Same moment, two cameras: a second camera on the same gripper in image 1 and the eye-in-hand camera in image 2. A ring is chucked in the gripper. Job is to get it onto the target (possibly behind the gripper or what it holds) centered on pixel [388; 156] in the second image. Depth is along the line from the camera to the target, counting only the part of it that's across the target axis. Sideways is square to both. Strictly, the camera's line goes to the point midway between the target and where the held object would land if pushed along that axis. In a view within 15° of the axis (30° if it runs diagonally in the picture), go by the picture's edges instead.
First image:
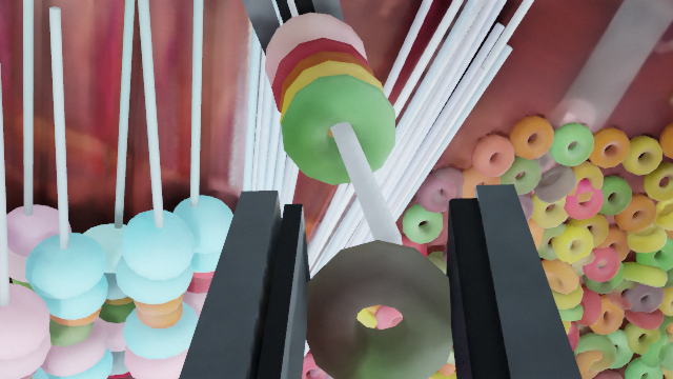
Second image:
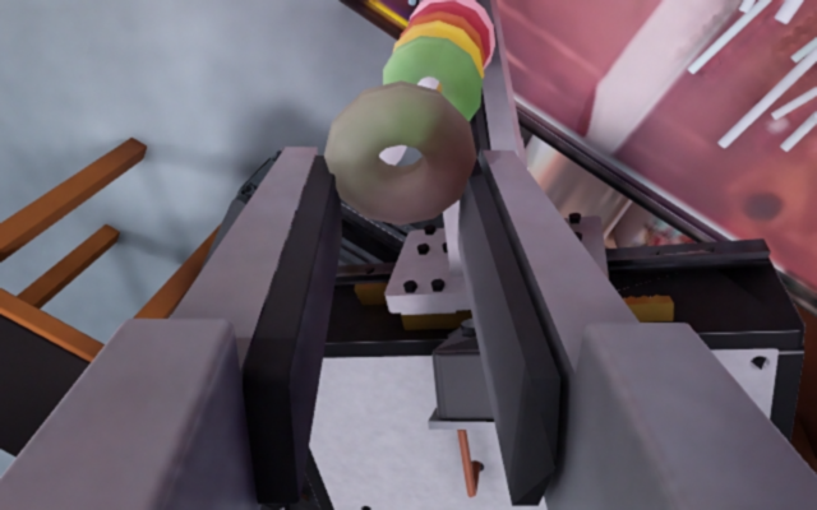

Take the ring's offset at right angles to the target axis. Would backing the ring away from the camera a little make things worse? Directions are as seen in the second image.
No

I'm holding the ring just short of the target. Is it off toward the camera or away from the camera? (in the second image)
It's off toward the camera.

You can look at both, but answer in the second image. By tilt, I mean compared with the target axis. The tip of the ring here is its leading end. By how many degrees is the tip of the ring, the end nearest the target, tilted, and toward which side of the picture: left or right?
15° to the left

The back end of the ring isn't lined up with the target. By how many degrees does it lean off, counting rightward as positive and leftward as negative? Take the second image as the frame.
+15°

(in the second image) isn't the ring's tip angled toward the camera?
yes

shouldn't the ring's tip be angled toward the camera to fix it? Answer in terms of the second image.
no
